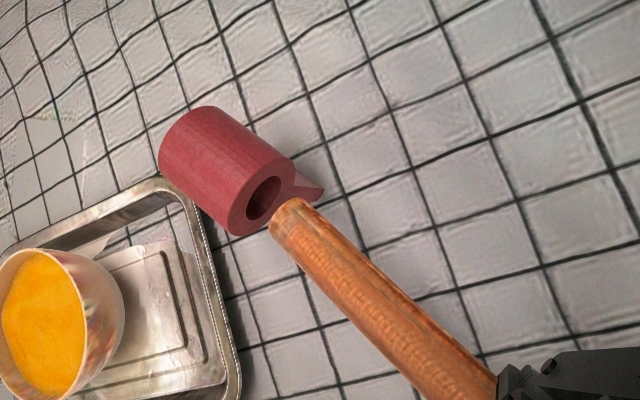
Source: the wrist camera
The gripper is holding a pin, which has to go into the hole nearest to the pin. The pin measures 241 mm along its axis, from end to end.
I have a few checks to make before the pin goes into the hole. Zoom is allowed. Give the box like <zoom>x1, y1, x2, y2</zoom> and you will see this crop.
<zoom>220, 100, 510, 390</zoom>
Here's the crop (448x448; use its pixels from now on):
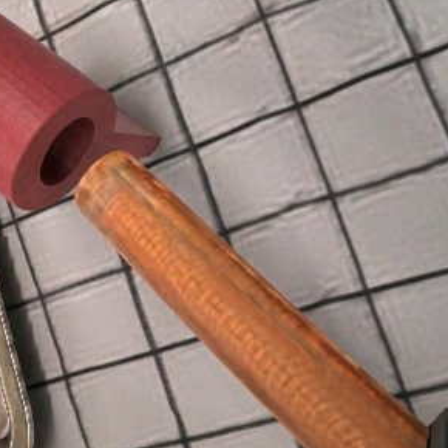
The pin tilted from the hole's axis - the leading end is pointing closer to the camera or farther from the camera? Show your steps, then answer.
If it were straight, the pin would be seen about 67° from end-on
It's seen about 62° from end-on
Its rear end leans 67 - 62 = 5° closer to the camera, so its leading end points farther from the camera
Answer: farther
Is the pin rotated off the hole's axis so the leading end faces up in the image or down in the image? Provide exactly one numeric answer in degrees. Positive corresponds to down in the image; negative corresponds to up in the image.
-5
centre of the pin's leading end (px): [101, 179]
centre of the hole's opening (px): [67, 152]
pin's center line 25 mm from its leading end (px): [152, 228]
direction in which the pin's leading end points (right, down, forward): [-0.67, -0.60, 0.44]
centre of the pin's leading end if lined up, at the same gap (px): [101, 178]
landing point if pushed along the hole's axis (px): [67, 152]
